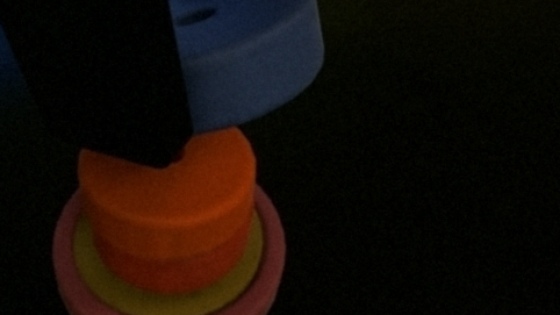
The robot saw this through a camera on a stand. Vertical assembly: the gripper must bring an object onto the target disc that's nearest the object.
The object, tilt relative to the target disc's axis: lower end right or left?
right
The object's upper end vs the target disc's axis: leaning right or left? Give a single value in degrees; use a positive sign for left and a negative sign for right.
19
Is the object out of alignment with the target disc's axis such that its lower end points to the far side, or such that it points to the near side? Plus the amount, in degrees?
5 deg to the near side
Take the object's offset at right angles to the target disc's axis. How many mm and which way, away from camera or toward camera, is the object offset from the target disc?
4.5 mm toward the camera.
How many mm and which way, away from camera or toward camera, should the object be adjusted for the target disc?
4.5 mm away from the camera.
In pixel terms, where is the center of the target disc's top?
[168, 151]
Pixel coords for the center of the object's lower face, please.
[212, 76]
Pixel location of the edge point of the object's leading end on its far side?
[212, 40]
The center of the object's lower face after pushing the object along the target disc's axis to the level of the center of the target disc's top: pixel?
[204, 167]
